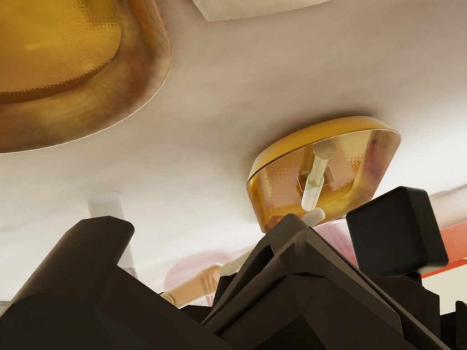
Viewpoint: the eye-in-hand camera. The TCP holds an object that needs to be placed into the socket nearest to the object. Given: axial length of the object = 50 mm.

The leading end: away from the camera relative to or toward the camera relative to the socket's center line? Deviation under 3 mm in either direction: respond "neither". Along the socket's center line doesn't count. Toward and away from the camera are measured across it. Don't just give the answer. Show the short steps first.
Leading end at (223, 272), socket at (219, 276)
Gap along the axis ≈ 0.3 mm
Pushed straight in, it lands at (223, 272)
Its miss has a component of 4.9 px away from the camera
Scale that way ≈ 2.37 px/mm
Offset = 4.9 / 2.37 = 2.1 mm
Answer: neither
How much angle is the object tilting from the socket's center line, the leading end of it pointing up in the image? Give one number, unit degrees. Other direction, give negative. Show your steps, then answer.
Leading end at (223, 272)
50 mm back along its center line: (319, 213)
If it were straight, that would be at (319, 211)
The difference has a component of 1.8 px down in the image
At about 3.71 px/mm, that's 1.8 / 3.71 = 0.5 mm
Its rear end leans asin(0.5 / 50) = 1° that way, so its leading end points up in the image
Answer: 1
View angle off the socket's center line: 37°
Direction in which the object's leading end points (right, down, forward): [-0.54, 0.45, 0.71]
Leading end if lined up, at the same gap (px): (219, 275)
